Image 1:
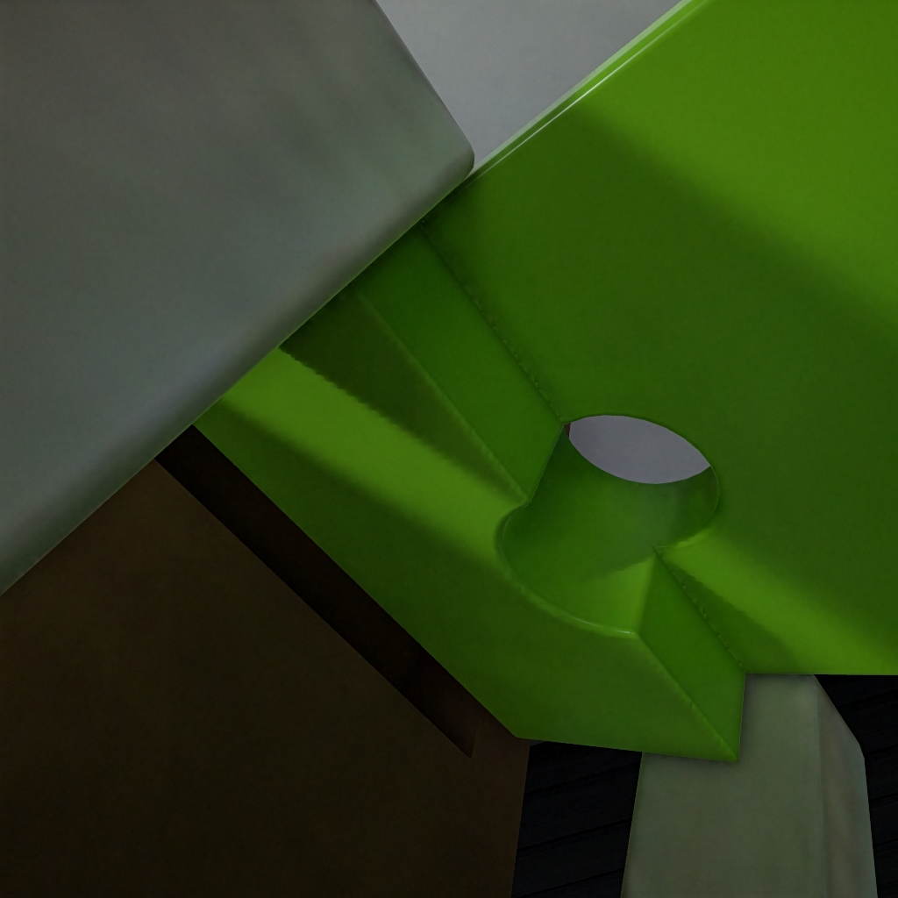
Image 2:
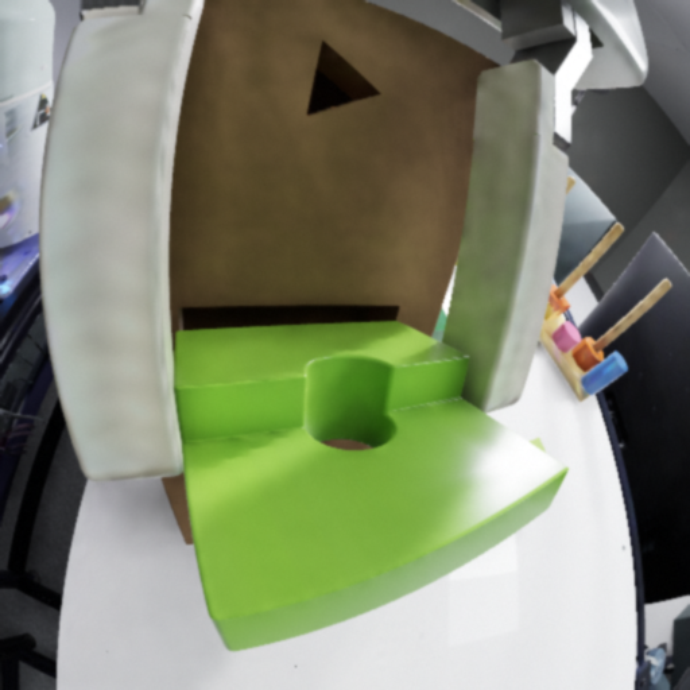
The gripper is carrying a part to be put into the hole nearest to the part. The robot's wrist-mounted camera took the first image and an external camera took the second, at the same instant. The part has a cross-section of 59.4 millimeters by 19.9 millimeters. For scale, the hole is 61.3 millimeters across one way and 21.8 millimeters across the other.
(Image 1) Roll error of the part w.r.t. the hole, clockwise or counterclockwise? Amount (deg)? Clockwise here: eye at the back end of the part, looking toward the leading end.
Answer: 0°
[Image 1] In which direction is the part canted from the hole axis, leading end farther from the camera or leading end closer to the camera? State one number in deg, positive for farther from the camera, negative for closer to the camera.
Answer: 12
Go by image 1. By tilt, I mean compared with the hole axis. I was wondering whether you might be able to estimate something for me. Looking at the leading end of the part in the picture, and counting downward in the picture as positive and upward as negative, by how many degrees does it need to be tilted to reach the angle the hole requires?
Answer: +5°
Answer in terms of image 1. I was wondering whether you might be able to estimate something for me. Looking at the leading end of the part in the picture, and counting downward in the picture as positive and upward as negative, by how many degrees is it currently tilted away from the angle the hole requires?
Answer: -5°
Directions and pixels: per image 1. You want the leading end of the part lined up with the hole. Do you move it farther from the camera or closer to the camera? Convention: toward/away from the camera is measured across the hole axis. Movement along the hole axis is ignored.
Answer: closer
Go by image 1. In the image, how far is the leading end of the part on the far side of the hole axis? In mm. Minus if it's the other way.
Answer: 2
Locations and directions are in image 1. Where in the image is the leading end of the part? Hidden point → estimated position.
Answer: (410, 536)
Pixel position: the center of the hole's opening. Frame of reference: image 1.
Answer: (357, 553)
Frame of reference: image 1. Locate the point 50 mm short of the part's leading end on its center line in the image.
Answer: (876, 431)
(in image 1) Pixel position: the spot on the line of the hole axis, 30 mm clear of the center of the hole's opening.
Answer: (560, 477)
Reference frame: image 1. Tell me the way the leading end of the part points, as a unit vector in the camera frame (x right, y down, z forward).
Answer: [-0.69, 0.25, 0.68]
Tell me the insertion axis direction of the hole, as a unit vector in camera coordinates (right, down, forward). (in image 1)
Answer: [-0.79, 0.36, 0.50]
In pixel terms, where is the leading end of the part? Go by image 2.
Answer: (296, 361)
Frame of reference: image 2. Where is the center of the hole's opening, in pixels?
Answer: (294, 341)
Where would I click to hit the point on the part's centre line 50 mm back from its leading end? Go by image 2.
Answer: (413, 490)
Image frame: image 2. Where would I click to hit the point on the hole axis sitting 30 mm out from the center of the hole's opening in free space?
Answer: (332, 417)
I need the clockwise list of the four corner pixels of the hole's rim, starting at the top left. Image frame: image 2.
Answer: (178, 307), (400, 305), (382, 366), (183, 380)
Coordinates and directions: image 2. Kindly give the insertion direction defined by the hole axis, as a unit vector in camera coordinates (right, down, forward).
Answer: [-0.37, -0.53, 0.76]
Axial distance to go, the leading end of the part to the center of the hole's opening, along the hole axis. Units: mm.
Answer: 8 mm
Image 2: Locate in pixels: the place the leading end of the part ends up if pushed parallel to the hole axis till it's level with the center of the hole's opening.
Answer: (289, 346)
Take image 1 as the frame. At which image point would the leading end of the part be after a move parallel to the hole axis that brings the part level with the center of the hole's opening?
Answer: (367, 552)
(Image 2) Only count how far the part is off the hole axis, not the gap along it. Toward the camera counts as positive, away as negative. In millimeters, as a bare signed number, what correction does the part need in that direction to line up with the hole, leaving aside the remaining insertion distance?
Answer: 1
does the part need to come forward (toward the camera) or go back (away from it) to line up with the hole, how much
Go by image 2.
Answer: forward, 1 mm
